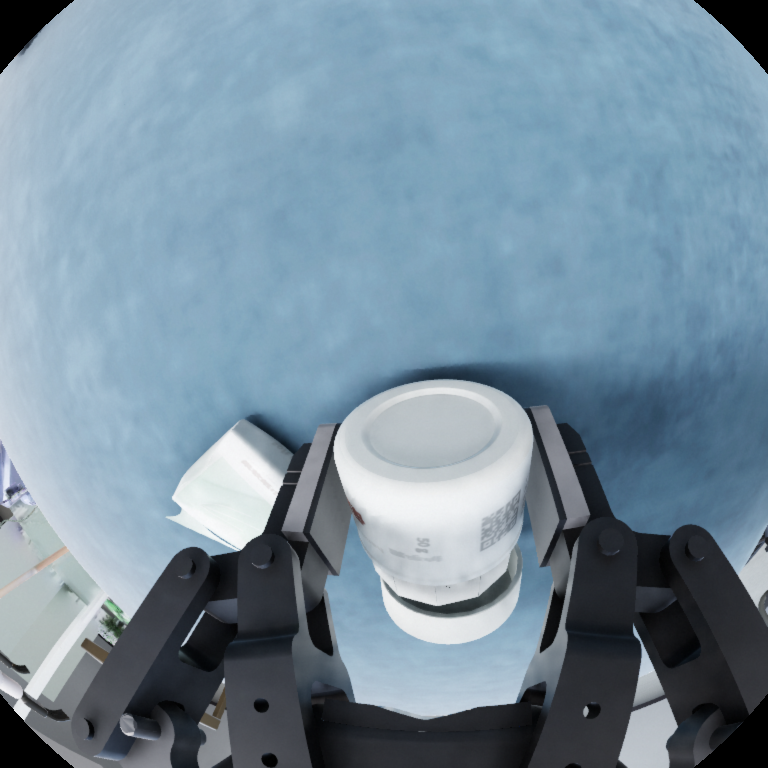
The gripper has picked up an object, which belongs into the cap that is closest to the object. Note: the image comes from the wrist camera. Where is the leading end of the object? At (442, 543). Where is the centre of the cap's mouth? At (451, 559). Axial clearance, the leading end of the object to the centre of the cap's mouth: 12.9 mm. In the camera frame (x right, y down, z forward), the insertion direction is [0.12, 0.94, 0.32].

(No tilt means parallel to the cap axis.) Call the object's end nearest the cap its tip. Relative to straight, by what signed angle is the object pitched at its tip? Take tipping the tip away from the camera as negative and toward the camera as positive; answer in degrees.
-8°

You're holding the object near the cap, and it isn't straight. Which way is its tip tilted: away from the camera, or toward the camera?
away

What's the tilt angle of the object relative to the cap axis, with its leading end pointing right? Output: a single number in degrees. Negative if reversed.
1

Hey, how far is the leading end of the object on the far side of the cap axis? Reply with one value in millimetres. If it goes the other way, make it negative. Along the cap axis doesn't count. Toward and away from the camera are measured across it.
-3.9

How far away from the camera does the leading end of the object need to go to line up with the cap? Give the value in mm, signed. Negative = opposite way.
3.9

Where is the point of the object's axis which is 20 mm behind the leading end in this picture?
(438, 503)

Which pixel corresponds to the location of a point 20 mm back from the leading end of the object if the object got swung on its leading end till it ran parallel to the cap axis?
(440, 497)

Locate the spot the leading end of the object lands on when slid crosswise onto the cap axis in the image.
(450, 534)
